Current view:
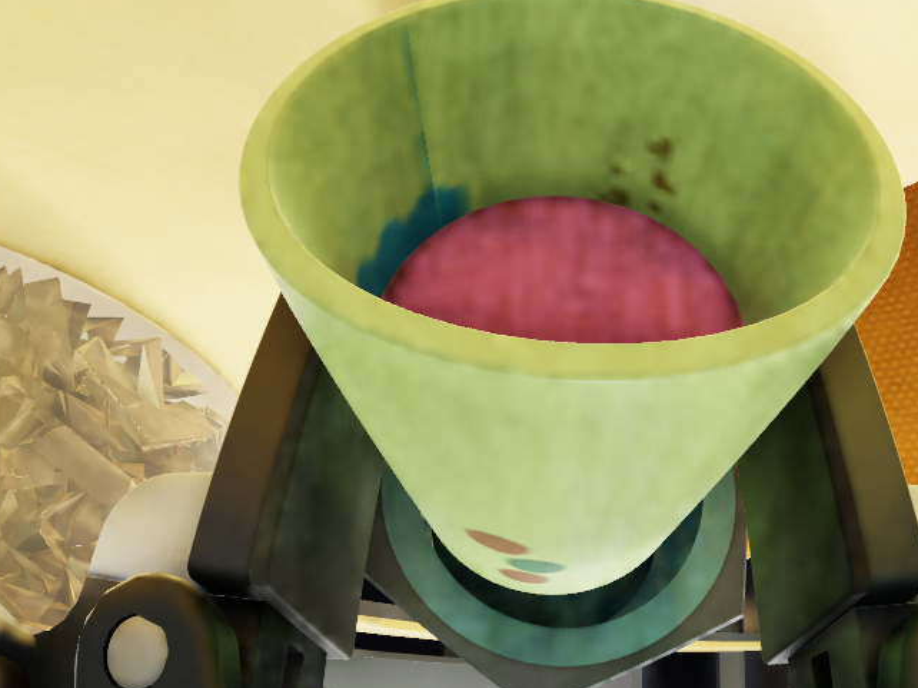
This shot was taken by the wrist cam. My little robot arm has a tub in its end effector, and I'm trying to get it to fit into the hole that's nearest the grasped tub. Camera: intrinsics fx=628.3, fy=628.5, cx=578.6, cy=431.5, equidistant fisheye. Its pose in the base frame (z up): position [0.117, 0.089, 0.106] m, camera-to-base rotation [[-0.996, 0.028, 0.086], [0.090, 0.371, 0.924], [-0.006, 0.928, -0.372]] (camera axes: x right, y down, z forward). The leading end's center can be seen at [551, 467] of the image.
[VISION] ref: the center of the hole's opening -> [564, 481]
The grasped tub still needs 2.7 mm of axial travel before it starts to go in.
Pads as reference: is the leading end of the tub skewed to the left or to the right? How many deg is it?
2 degrees left

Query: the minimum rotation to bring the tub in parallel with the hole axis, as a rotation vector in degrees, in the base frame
[-7, 2, -5]

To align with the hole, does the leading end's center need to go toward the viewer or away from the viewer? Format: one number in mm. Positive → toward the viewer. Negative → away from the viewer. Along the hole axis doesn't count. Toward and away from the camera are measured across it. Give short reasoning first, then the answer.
Leading end at [551, 467], hole at [564, 481]
Gap along the axis ≈ 2.7 mm
Pushed straight in, it lands at [549, 473]
Its miss has a component of 1.7 px away from the viewer
Scale that way ≈ 6.74 px/mm
Offset = 1.7 / 6.74 = 0.3 mm
Answer: +0.3

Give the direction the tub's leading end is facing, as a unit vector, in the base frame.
[0.16, 0.98, 0.12]

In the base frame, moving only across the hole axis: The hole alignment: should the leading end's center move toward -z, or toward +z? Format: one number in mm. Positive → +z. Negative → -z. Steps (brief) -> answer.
Move to the right ≈ 2.4 mm, along [-0.92, 0.22, 0.33]
Move away from the viewer ≈ -0.3 mm, along [-0.32, 0.08, -0.94]
z: 2.4 × 0.33 + -0.3 × -0.94 = 1.1 mm
Answer: +1.1

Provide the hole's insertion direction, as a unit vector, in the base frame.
[0.24, 0.97, 0.00]

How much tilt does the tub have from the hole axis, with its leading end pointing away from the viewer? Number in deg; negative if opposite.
-5

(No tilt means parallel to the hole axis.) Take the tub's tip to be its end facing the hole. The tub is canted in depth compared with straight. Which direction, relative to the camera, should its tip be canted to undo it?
Away from the camera

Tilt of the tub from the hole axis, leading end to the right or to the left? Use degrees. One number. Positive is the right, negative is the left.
+7

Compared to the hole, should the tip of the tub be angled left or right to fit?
Left.

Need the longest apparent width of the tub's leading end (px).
262

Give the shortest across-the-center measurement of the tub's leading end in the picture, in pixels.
237

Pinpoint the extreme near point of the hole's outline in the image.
[512, 618]

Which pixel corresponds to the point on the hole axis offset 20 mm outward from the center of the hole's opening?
[587, 428]

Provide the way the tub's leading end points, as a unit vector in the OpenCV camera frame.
[-0.07, 0.48, 0.87]
